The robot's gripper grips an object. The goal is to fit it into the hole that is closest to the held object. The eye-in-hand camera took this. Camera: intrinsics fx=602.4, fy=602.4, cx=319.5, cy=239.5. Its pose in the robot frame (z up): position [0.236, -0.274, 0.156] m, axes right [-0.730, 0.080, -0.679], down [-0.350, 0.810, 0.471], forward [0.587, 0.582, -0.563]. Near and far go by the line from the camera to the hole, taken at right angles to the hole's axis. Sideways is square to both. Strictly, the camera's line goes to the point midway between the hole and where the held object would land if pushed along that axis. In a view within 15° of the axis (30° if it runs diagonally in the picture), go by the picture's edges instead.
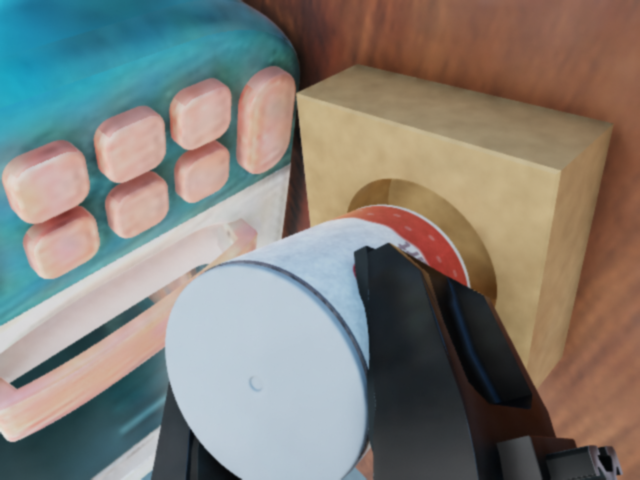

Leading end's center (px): (389, 286)

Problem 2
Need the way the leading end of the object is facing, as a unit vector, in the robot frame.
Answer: [0.20, 0.34, -0.92]

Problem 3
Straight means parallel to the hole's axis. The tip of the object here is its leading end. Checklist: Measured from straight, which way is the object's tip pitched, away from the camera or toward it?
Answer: The tip is pitched 23° away from the camera.

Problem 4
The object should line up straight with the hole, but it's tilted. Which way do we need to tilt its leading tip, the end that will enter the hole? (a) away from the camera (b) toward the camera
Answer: b

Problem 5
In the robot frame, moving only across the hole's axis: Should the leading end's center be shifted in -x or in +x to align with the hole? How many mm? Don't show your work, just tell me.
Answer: +x, 0.2 mm
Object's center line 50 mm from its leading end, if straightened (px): (248, 405)

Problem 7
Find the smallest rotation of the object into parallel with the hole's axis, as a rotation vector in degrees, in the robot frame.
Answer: [-20, 12, 0]
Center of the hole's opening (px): (414, 261)
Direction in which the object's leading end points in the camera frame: [0.50, -0.23, 0.83]
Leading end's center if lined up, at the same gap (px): (389, 283)
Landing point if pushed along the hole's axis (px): (415, 264)
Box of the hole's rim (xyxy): [346, 178, 496, 338]

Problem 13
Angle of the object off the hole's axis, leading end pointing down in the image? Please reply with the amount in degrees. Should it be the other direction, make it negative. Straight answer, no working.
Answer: 2
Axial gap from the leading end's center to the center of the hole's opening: 11.4 mm

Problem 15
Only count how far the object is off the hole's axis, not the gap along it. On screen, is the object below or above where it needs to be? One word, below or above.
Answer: below
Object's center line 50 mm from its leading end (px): (285, 362)
